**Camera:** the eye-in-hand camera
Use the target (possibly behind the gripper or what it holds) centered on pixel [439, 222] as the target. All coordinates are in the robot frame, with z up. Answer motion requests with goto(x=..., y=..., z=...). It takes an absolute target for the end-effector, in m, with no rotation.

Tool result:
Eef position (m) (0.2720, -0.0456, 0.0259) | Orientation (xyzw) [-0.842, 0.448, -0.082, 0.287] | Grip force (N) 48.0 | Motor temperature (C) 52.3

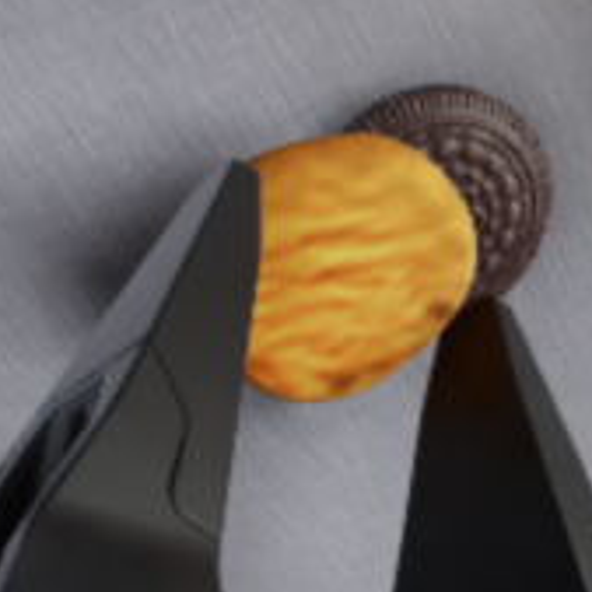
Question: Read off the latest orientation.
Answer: [-0.842, 0.448, -0.082, 0.287]
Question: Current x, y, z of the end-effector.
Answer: (0.2720, -0.0456, 0.0259)
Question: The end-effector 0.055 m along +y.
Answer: goto(x=0.2720, y=0.0094, z=0.0259)
